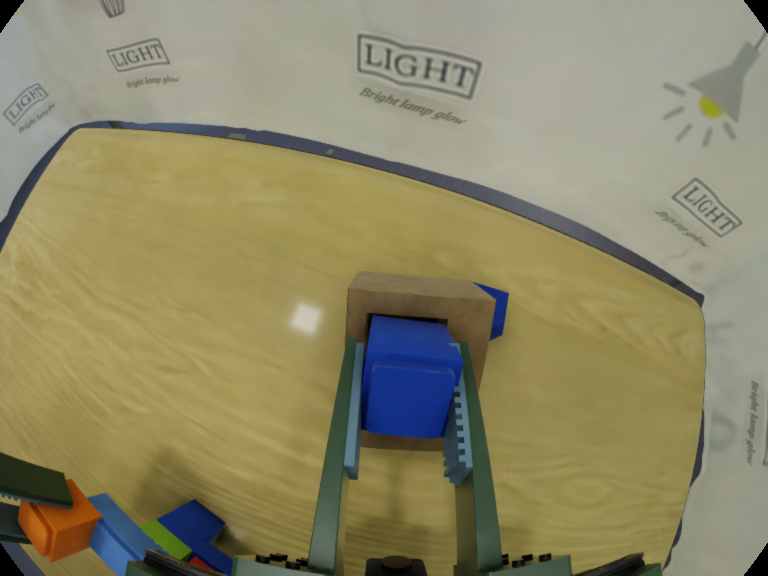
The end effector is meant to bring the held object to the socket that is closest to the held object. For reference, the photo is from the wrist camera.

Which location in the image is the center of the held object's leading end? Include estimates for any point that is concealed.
[403, 353]

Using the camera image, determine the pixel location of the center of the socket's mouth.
[403, 353]

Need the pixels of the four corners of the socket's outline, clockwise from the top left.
[366, 312], [448, 319], [437, 390], [361, 385]

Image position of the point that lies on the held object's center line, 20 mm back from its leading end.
[405, 373]

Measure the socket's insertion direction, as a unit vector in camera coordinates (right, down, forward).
[0.02, -0.20, 0.98]

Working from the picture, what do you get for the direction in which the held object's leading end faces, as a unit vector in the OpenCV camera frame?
[0.01, -0.20, 0.98]

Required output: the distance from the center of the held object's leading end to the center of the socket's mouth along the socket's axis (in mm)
0.7

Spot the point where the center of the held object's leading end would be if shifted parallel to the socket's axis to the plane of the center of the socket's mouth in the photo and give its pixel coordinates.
[403, 352]

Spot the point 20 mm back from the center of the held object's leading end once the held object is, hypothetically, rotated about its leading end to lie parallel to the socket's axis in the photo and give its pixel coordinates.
[405, 373]

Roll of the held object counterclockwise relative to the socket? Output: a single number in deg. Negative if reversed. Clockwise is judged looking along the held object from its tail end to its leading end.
-3

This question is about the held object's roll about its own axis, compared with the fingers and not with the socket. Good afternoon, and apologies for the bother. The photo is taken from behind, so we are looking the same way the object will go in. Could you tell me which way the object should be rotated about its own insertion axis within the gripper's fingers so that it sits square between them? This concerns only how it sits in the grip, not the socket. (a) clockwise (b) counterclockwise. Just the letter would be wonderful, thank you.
b

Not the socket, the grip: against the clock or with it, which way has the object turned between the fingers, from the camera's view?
with
